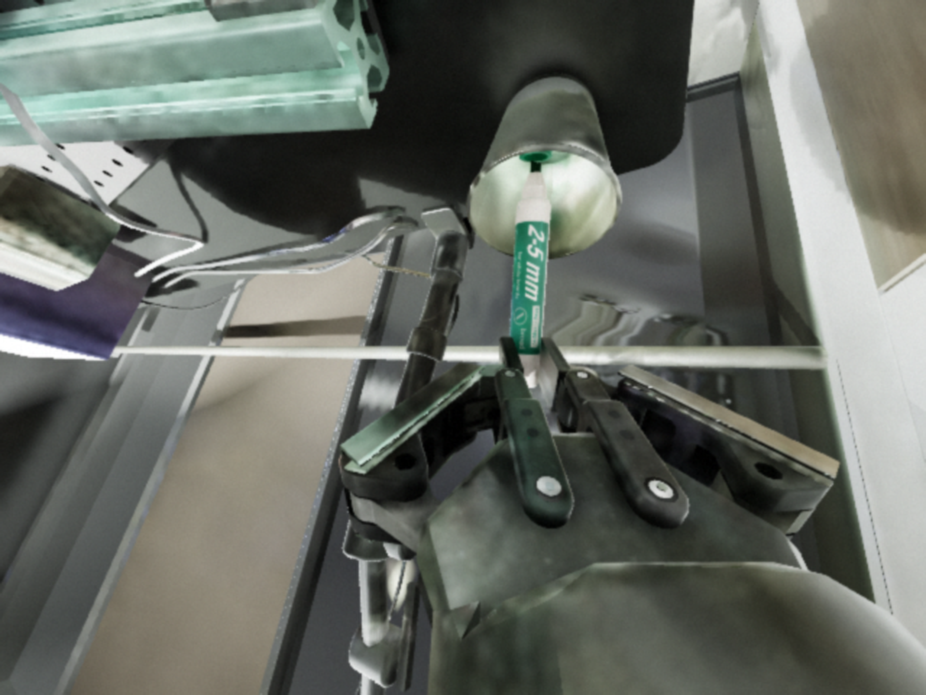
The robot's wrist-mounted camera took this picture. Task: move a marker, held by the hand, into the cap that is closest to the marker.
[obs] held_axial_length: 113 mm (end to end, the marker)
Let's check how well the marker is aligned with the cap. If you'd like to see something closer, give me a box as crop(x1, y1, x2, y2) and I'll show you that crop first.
crop(460, 120, 610, 270)
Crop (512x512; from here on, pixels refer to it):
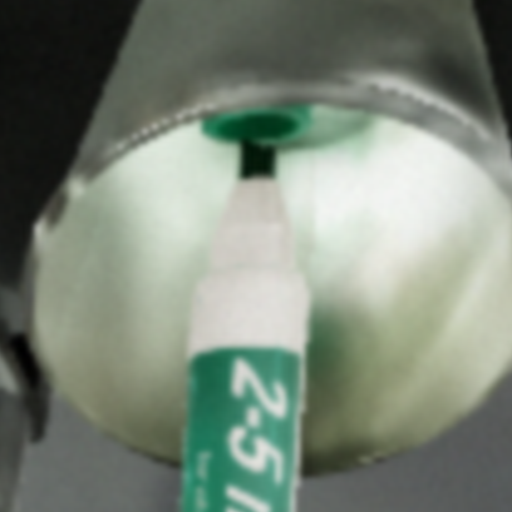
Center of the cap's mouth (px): (256, 128)
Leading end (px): (255, 139)
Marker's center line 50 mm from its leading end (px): (233, 495)
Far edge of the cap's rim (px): (256, 141)
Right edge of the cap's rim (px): (300, 125)
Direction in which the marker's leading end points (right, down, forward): [0.04, -0.99, -0.12]
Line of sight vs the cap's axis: 73°
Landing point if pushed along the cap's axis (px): (256, 118)
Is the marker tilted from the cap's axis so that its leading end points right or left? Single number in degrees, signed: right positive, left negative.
0
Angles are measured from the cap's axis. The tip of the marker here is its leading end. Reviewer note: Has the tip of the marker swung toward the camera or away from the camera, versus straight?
The tip has swung 7° away from the camera.
